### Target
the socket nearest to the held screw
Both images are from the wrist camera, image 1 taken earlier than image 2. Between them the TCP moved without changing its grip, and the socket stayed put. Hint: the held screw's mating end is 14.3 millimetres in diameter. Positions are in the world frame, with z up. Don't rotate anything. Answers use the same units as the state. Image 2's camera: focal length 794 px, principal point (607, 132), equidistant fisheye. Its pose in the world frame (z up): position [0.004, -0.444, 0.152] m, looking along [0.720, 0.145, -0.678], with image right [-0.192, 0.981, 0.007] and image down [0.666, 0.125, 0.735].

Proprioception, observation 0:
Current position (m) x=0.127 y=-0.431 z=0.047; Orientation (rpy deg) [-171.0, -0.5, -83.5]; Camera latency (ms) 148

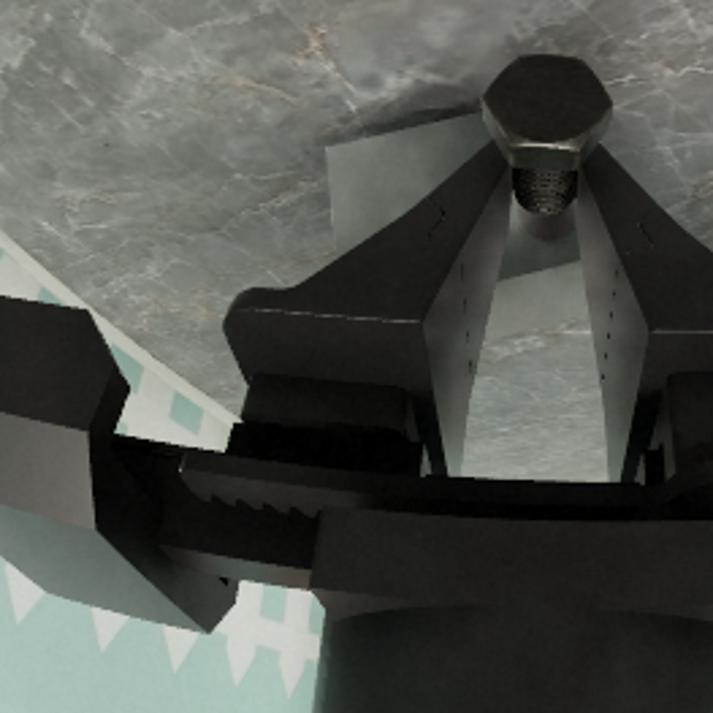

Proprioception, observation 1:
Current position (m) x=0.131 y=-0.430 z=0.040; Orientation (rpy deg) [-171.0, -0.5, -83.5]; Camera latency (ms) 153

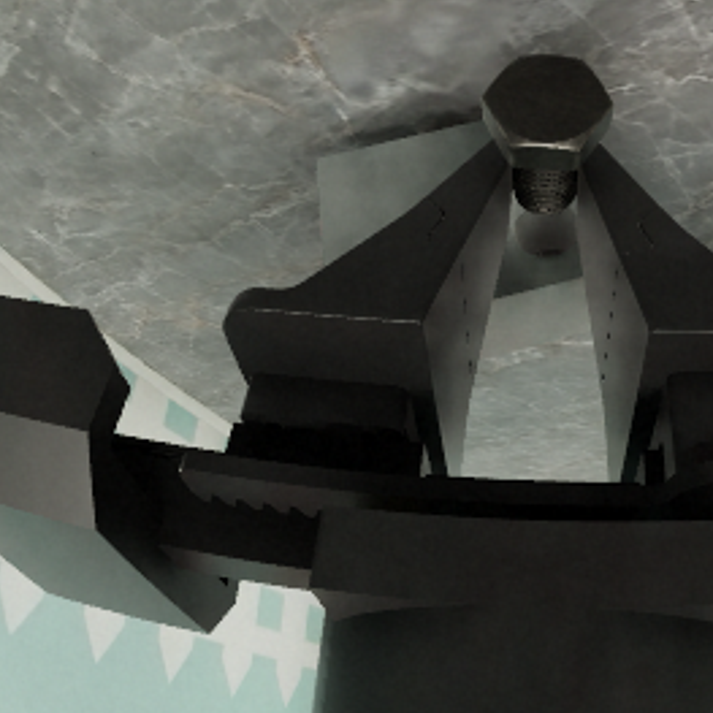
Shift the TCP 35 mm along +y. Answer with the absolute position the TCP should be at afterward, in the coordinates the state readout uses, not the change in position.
x=0.131 y=-0.395 z=0.040
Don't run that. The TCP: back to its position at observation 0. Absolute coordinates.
x=0.127 y=-0.431 z=0.047
